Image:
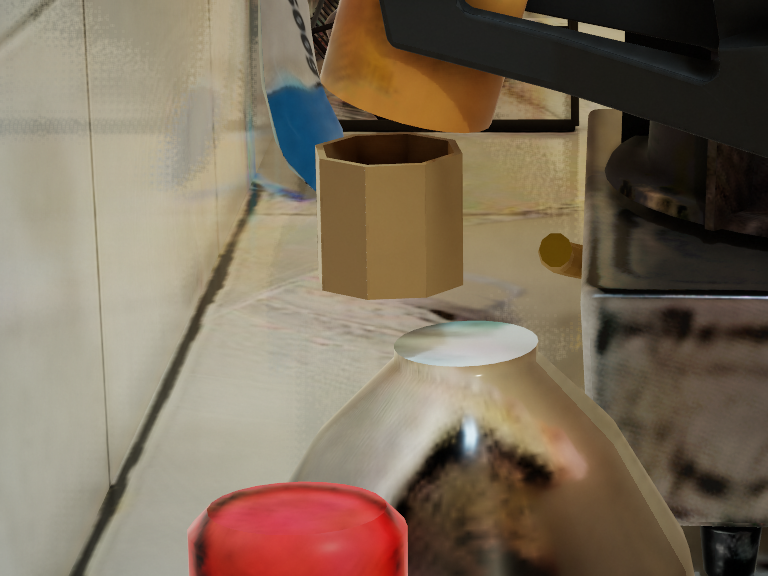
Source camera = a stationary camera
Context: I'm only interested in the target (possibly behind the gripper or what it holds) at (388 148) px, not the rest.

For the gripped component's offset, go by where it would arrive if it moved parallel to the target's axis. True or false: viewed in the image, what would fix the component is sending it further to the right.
False

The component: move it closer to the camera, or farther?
Closer

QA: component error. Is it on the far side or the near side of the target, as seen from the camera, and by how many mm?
Far side, 8.0 mm

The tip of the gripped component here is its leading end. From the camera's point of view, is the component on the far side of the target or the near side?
The far side

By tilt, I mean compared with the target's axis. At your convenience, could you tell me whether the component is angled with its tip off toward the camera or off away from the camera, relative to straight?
Away

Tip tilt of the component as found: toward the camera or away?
As found, the tip is tilted 3.7° away from the camera.

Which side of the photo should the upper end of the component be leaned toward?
The left.
